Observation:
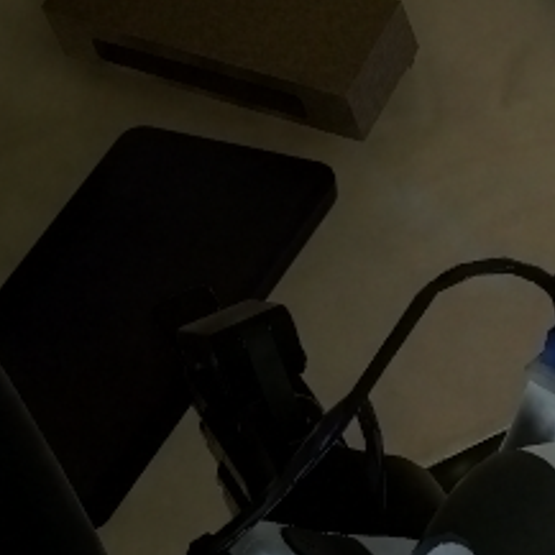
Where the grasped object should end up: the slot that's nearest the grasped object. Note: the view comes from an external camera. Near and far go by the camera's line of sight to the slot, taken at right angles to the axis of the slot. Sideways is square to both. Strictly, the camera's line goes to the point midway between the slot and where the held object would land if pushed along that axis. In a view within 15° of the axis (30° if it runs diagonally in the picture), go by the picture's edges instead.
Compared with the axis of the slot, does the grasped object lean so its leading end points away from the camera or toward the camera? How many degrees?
15° away

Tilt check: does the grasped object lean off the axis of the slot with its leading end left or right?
right

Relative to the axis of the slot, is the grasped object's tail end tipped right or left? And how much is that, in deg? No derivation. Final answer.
5° left

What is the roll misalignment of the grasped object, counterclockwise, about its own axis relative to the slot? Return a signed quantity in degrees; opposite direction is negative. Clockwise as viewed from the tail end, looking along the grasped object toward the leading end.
1

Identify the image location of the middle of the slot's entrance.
[198, 77]

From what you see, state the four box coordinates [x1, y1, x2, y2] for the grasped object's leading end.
[142, 123, 334, 183]

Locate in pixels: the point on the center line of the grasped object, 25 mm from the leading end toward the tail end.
[204, 197]

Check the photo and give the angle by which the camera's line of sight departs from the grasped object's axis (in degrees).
50

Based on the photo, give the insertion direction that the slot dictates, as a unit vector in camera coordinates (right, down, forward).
[0.41, -0.77, 0.48]

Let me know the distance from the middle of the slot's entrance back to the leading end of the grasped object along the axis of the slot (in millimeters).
18.0

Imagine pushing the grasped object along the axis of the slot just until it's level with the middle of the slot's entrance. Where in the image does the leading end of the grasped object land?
[261, 112]

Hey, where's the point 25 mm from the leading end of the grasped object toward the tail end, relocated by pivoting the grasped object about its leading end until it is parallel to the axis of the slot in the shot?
[203, 209]
